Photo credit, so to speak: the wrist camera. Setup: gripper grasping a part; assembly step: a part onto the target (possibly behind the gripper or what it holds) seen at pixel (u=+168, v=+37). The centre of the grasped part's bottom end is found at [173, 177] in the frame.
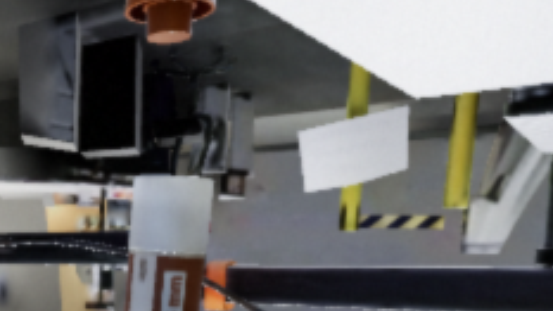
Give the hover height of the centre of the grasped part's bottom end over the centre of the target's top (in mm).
28.5 mm
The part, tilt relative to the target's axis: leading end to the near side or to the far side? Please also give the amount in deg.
near side, 1°
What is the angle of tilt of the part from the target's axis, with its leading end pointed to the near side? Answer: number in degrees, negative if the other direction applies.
+1
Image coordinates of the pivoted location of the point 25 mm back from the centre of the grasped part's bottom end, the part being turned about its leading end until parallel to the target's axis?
[170, 287]
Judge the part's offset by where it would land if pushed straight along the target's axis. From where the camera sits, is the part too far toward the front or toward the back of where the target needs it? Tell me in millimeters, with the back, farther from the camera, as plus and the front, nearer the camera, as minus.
+7.5 mm
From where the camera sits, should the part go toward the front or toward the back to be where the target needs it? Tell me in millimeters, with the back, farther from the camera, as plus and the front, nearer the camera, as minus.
-7.5 mm
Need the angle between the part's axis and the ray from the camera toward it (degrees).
87°
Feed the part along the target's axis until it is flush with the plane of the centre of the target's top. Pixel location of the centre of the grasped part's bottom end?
[177, 46]
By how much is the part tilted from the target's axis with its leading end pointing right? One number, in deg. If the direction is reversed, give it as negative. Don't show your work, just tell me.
+4
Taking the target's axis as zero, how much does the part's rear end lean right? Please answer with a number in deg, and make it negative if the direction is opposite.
-4
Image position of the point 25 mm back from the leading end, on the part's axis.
[163, 287]
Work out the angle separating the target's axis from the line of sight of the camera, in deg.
75°
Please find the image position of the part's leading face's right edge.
[214, 179]
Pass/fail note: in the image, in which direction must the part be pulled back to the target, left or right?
Left
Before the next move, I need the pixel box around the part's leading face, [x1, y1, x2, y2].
[134, 174, 214, 180]
